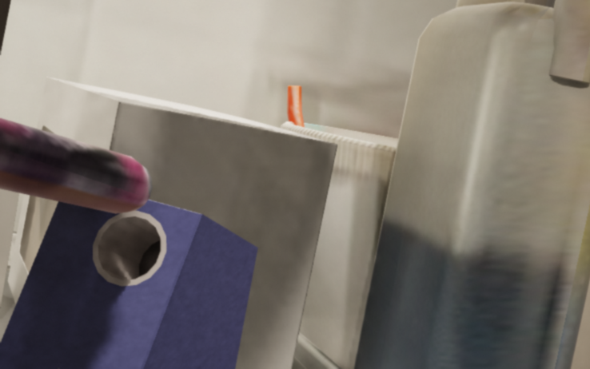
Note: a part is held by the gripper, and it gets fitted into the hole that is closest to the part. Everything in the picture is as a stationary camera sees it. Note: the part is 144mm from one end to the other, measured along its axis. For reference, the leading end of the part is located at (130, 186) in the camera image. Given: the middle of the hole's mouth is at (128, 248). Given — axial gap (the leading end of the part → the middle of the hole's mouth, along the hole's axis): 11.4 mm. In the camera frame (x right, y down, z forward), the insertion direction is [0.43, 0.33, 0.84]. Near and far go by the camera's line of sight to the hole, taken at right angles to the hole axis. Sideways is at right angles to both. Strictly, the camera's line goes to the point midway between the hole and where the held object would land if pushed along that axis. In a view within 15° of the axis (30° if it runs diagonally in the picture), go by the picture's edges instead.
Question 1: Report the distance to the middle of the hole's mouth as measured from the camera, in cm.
27.5 cm

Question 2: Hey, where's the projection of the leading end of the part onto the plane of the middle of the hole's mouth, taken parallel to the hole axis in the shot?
(156, 201)

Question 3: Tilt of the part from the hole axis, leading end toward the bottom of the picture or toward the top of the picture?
Up

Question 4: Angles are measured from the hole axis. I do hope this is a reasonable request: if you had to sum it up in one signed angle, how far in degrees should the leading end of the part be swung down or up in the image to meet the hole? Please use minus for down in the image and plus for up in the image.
-10°

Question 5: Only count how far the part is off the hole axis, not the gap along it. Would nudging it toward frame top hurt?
Yes

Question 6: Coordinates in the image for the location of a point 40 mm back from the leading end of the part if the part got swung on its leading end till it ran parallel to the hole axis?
(21, 123)

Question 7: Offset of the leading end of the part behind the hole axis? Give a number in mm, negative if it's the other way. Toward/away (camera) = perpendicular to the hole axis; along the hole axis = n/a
0

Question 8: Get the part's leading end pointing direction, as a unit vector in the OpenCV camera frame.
[0.45, 0.16, 0.88]

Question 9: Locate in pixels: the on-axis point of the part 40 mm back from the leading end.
(14, 157)

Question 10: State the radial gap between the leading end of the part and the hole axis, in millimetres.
13 mm
